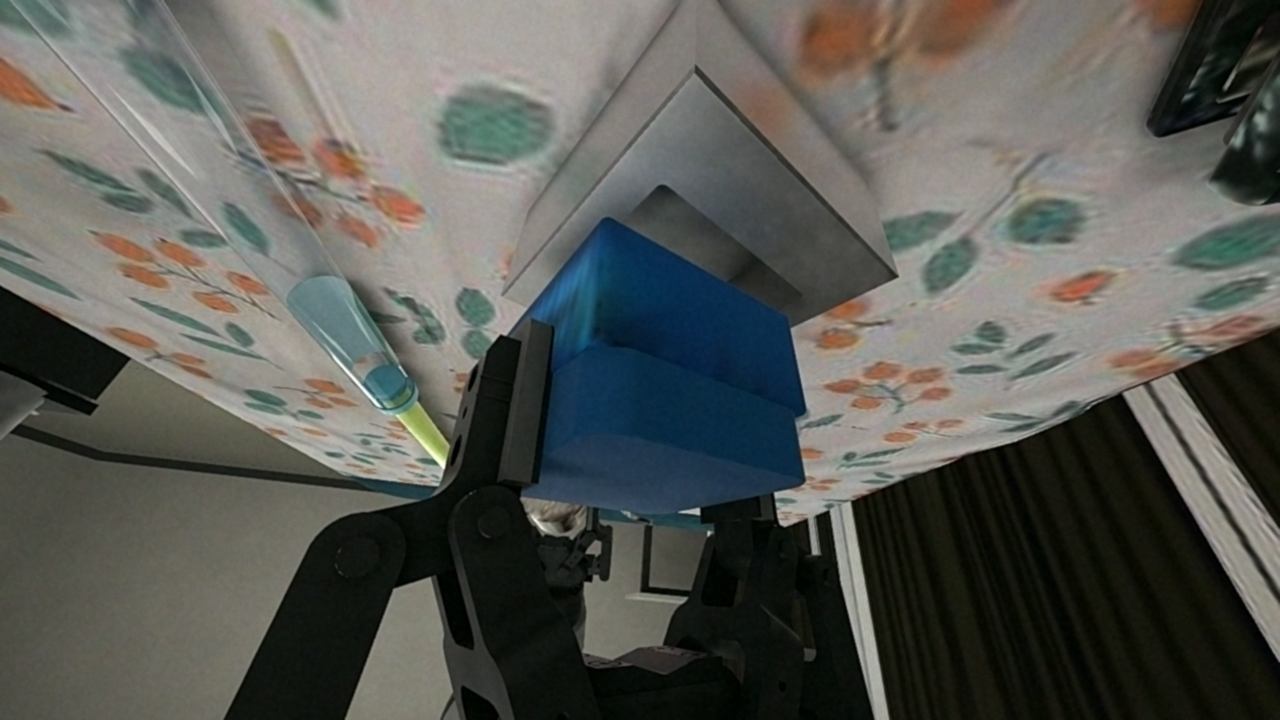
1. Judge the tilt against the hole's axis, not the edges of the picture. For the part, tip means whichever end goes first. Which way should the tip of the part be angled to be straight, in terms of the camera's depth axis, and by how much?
Away from the camera, 2°
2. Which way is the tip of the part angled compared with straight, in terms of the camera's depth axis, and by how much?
Toward the camera, 2°
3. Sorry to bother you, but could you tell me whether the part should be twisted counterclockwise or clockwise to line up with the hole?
Clockwise
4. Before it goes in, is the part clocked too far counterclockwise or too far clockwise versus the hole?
counterclockwise
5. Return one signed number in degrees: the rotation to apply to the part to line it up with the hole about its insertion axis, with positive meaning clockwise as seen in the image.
3
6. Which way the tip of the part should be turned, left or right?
It should be turned to the right.
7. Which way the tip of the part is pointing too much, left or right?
It points too much to the left.
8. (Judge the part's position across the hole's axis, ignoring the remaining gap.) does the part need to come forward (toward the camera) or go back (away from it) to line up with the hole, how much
back, 10.2 mm
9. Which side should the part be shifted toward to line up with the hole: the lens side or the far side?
the far side
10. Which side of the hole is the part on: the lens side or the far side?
the lens side
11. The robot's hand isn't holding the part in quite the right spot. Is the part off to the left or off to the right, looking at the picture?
It's off to the left.
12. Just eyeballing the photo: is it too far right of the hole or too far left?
It's too far left.
